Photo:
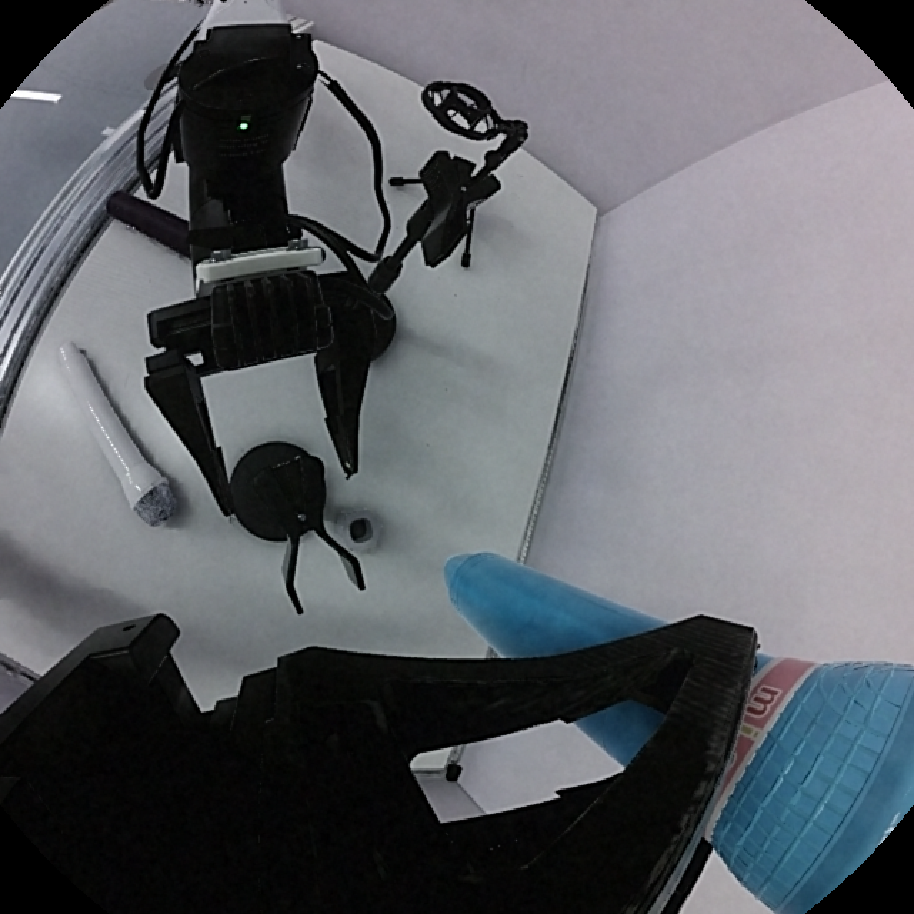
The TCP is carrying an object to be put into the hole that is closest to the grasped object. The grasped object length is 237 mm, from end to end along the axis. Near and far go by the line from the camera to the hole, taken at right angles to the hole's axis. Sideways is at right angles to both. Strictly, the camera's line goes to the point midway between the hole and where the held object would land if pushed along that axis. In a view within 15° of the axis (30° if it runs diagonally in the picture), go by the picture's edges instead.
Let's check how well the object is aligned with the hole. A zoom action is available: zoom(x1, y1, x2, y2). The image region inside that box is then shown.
zoom(260, 360, 600, 700)
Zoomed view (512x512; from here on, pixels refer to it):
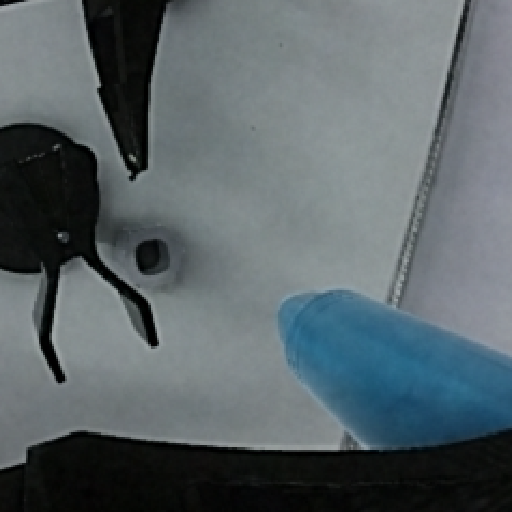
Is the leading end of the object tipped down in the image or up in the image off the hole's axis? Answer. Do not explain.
Up
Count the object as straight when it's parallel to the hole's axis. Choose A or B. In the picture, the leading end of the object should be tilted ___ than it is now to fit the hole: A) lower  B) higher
A
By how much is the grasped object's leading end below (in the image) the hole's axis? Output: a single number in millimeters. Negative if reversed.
-2.6
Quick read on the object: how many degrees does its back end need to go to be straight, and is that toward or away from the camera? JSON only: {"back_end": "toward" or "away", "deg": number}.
{"back_end": "away", "deg": 8}
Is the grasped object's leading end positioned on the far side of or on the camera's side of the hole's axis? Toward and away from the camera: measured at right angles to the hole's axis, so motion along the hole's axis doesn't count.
Camera's side
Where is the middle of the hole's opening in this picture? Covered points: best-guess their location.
x=152, y=257
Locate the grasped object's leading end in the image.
x=297, y=315
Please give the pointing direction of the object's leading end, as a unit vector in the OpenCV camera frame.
[-0.32, 0.04, 0.95]
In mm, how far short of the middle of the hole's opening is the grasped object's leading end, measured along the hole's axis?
Unclear from this far: roughly 231 to 275 mm. A closer look would settle it.
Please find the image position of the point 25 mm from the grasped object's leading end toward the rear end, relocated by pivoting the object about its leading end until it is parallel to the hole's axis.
x=335, y=330
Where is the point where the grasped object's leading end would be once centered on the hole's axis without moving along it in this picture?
x=322, y=333
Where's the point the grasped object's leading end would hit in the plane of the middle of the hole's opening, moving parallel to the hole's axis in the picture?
x=138, y=247
